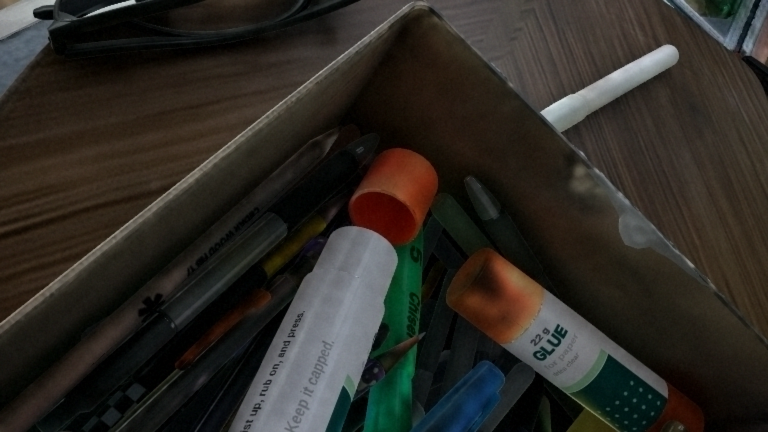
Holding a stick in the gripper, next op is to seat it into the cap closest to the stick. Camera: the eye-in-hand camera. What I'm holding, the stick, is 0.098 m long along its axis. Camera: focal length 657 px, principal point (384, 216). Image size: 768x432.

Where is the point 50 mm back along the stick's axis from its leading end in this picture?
(304, 386)
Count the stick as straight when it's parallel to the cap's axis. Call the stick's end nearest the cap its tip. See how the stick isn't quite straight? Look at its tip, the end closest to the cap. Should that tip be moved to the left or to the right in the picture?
Right
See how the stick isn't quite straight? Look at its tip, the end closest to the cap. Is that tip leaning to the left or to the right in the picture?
Left
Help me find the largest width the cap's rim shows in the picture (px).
69 px
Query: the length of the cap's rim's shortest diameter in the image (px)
46 px
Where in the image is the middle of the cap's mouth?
(383, 218)
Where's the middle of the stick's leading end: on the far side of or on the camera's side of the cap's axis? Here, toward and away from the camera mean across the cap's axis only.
Camera's side
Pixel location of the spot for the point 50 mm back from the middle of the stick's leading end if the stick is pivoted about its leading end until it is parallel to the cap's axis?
(294, 380)
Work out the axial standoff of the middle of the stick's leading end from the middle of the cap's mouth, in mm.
22 mm
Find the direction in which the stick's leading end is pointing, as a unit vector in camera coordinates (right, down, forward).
[0.29, -0.68, 0.67]
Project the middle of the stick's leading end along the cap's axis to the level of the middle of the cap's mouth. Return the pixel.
(386, 208)
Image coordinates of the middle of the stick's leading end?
(362, 252)
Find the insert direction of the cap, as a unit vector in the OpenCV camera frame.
[0.34, -0.65, 0.68]
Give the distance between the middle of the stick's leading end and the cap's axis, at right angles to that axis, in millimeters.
5 mm
